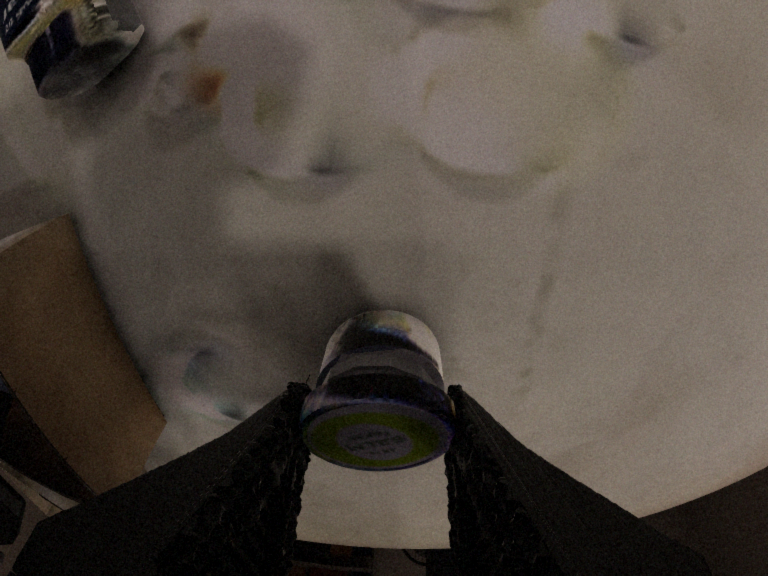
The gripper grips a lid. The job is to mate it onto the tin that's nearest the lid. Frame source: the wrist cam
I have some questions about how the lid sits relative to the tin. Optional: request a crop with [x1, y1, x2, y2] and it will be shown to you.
[230, 280, 490, 540]
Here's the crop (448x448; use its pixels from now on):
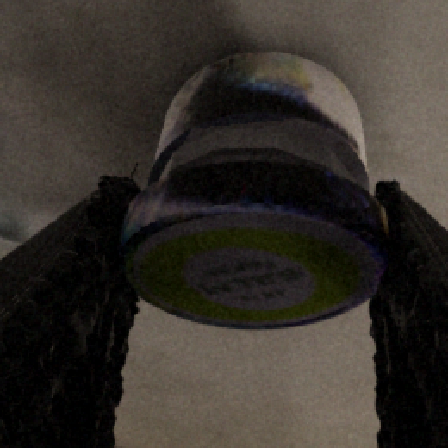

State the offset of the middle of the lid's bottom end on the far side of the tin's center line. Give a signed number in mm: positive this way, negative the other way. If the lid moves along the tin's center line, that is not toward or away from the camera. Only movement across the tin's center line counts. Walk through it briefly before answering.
Leading end at (253, 241), tin at (255, 223)
Gap along the axis ≈ 8.7 mm
Pushed straight on, it lands at (256, 200)
Its miss has a component of 23.2 px closer to the camera
Scale that way ≈ 3.97 px/mm
Offset = 23.2 / 3.97 = 5.8 mm
Answer: -5.8

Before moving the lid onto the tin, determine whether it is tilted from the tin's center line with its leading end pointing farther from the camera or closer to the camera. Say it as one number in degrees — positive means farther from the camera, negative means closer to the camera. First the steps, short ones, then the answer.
Leading end at (253, 241)
10 mm back along its center line: (250, 299)
If it were straight, that would be at (249, 294)
The difference has a component of 5.7 px farther from the camera
At about 3.81 px/mm, that's 5.7 / 3.81 = 1.5 mm
Its back end leans asin(1.5 / 10) = 9° that way, so its leading end points closer to the camera
Answer: -9
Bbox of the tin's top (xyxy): [154, 147, 359, 282]
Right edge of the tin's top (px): (359, 229)
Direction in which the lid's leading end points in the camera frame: [0.02, -0.62, 0.79]
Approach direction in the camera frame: [0.04, -0.49, 0.87]
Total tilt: 9°
